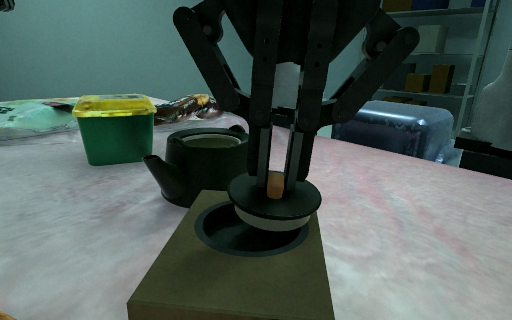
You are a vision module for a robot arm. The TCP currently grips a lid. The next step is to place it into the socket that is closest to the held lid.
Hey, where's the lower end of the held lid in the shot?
(272, 208)
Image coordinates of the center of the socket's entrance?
(251, 222)
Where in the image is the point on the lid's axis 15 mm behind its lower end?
(274, 188)
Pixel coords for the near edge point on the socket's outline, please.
(248, 251)
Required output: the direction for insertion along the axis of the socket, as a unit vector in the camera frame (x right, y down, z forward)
[-0.03, 0.95, 0.31]
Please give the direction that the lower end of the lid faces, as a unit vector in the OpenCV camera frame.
[-0.08, 0.91, 0.40]
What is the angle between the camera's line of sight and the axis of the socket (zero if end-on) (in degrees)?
60
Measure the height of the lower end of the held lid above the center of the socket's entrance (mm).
4.0
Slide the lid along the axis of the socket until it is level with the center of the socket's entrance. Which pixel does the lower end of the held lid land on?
(272, 214)
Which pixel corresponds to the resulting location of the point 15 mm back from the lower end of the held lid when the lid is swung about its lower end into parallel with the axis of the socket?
(273, 187)
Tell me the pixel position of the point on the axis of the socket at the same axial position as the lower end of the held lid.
(252, 217)
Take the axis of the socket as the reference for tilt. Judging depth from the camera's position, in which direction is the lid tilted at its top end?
Toward the camera's position
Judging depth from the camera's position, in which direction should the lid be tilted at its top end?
Away from the camera's position
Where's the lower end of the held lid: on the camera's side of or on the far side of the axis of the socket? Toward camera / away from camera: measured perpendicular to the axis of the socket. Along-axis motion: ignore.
far side
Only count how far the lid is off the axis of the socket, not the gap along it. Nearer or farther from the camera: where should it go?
nearer
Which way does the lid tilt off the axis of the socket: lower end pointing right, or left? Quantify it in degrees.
3° left
